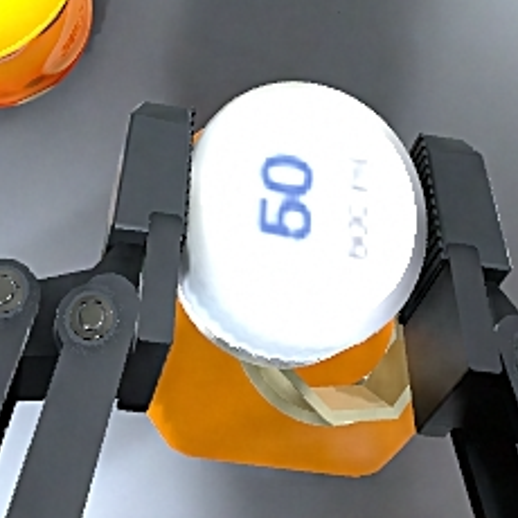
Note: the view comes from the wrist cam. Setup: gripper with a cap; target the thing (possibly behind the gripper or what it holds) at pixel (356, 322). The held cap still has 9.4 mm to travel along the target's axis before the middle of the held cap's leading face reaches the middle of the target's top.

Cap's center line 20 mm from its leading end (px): [308, 201]

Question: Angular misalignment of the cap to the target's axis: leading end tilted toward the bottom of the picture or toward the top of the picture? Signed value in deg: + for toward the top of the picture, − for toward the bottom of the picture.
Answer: -14

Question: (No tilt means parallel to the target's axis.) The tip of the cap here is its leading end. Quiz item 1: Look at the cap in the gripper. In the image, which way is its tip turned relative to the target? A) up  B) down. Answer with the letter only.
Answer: B
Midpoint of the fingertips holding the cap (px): [294, 147]
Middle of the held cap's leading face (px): [276, 236]
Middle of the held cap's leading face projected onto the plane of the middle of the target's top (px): [265, 234]

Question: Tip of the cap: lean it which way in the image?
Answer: Right

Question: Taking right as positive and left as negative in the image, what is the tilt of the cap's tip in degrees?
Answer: -3°

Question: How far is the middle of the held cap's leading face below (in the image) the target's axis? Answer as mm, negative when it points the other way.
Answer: -12.0
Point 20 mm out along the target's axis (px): [394, 342]
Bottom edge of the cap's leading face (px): [285, 368]
